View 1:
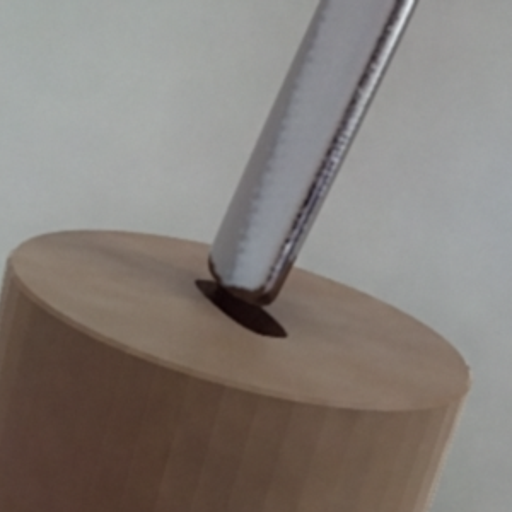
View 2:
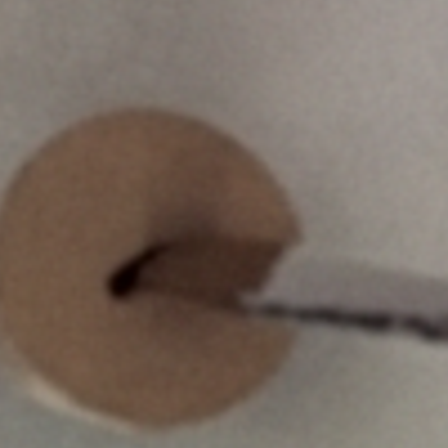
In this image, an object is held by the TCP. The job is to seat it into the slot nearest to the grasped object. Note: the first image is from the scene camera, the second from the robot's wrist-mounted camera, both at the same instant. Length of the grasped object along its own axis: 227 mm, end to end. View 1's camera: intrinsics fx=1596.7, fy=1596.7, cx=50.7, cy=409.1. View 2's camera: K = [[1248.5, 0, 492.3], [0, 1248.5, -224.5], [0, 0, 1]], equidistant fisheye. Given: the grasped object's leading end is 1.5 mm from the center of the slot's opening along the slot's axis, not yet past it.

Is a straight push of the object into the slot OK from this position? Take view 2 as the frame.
Not yet. Swing the object's back end 9.8° toward the top of the picture and 2.0° toward the viewer, pivoting on its leading end. Shift the object 3.1 mm toward the viewer. Then guide it straight in.
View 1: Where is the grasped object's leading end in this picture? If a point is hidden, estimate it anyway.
(234, 289)
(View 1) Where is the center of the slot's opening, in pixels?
(239, 307)
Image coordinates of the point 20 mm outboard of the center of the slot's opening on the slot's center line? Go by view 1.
(279, 166)
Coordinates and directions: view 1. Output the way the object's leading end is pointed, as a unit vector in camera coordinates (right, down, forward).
[-0.38, 0.88, 0.29]
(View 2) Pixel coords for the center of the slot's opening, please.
(156, 267)
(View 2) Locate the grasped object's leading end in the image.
(171, 259)
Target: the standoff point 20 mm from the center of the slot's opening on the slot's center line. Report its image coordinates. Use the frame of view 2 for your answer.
(183, 258)
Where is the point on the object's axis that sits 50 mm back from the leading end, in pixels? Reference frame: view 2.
(277, 280)
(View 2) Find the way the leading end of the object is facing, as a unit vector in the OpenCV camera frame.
[-0.57, 0.27, 0.78]
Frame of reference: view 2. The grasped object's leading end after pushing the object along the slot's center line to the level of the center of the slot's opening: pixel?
(169, 260)
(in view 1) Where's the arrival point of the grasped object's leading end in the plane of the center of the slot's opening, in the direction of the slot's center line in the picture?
(231, 299)
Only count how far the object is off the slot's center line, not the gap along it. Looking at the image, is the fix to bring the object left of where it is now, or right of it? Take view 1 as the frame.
The fix is to bring it right.
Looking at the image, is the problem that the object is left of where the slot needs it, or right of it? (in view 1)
It's left of it.
